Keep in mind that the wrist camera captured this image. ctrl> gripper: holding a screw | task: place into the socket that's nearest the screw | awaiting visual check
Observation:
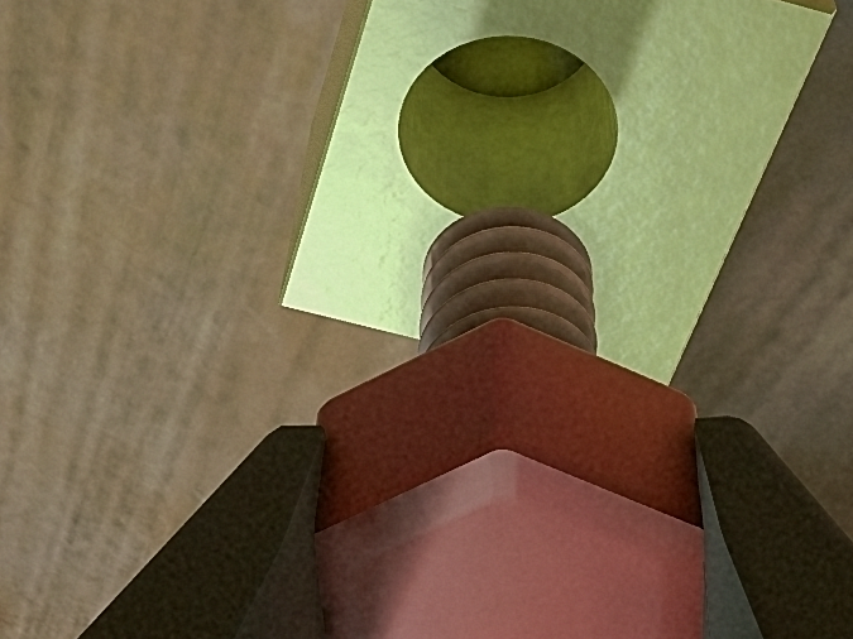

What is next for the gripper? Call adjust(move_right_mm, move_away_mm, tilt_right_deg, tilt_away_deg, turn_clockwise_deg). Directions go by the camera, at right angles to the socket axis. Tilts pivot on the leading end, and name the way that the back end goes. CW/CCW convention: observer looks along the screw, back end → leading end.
adjust(0.1, -5.5, 0, -1, 0)
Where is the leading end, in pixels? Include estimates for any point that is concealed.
(507, 268)
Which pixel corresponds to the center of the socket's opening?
(507, 133)
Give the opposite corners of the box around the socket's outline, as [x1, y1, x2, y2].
[398, 36, 617, 224]
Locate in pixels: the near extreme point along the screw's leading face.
(507, 198)
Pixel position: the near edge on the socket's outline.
(507, 35)
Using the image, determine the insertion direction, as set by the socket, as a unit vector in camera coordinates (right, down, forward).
[0.02, -0.50, 0.87]
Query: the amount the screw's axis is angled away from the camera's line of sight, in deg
36°
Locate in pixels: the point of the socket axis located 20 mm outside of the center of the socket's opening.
(508, 288)
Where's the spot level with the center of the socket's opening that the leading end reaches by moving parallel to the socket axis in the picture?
(507, 194)
